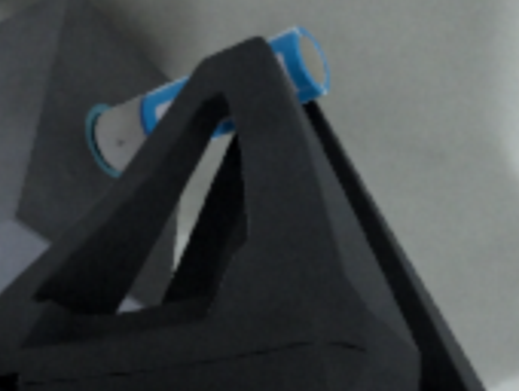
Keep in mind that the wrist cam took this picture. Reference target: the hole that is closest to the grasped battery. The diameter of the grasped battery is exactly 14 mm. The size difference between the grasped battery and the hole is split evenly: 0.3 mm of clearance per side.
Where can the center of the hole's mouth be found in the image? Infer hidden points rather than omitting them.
(111, 141)
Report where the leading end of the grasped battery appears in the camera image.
(111, 143)
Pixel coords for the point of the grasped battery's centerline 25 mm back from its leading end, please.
(205, 105)
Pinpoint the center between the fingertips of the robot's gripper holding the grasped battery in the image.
(256, 75)
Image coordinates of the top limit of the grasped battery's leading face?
(99, 114)
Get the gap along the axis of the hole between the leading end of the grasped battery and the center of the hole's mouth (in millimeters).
6.1 mm
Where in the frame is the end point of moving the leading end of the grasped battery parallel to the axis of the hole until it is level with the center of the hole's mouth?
(90, 151)
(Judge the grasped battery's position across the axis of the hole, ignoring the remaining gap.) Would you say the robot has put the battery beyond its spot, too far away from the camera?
No
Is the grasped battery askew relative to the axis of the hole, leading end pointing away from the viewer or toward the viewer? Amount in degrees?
Away, 1.3°
